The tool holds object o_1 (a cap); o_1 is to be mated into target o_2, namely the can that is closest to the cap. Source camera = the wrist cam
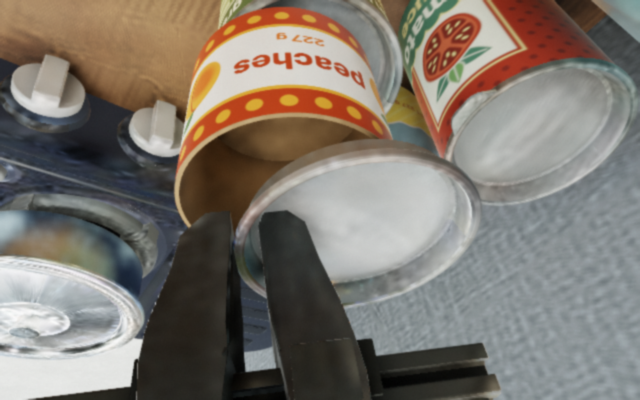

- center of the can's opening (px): (292, 201)
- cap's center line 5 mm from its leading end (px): (356, 234)
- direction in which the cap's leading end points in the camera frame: [-0.16, -0.74, 0.66]
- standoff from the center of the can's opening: 8.5 mm
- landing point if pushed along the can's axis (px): (348, 198)
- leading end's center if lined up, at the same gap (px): (293, 224)
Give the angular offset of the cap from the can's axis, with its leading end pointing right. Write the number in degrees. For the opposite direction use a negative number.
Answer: -3.7
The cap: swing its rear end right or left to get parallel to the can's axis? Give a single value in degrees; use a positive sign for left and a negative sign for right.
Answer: 3.7
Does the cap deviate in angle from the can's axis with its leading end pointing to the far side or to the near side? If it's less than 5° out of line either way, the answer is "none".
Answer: none
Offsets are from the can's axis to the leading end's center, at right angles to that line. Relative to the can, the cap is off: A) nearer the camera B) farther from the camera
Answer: B
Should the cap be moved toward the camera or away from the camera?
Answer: toward the camera
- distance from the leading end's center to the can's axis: 16.6 mm
